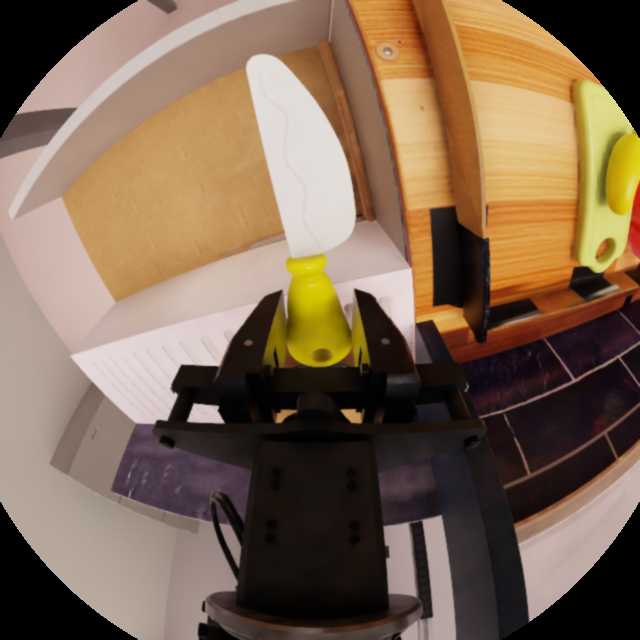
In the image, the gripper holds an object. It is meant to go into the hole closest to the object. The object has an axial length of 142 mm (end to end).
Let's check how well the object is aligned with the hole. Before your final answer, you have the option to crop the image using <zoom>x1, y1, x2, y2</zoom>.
<zoom>150, 120, 490, 460</zoom>
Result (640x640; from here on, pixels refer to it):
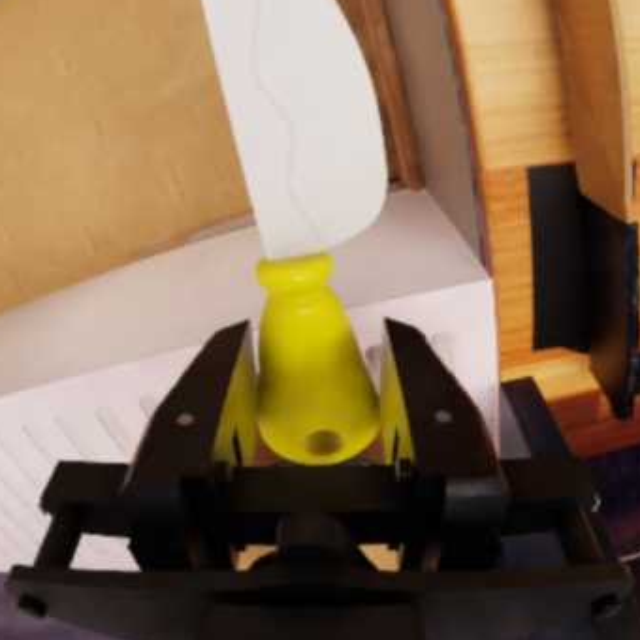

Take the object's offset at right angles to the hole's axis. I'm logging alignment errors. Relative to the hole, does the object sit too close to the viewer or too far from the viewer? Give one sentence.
It sits too far from the viewer.

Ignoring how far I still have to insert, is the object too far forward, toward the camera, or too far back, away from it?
It's too far back.

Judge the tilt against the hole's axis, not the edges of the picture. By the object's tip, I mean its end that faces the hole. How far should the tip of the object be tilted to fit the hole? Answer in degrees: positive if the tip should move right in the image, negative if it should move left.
-4°

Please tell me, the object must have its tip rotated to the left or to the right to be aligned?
To the left.

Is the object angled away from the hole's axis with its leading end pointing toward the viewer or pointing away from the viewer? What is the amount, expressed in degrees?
toward, 2 deg

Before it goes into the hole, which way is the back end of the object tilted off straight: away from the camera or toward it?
The back end is tilted 2° away from the camera.

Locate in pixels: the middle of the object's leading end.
[325, 457]

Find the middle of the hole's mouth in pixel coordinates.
[318, 481]

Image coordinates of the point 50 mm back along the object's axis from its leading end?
[301, 296]

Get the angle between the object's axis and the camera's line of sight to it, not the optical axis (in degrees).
45 deg

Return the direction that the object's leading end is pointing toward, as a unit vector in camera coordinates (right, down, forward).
[0.11, 0.81, 0.58]

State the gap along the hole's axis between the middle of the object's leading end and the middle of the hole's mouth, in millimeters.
2.6 mm

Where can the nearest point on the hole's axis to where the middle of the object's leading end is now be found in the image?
[317, 475]

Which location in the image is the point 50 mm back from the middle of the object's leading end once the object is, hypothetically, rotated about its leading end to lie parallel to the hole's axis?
[315, 298]

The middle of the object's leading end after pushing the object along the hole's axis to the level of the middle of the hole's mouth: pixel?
[326, 463]
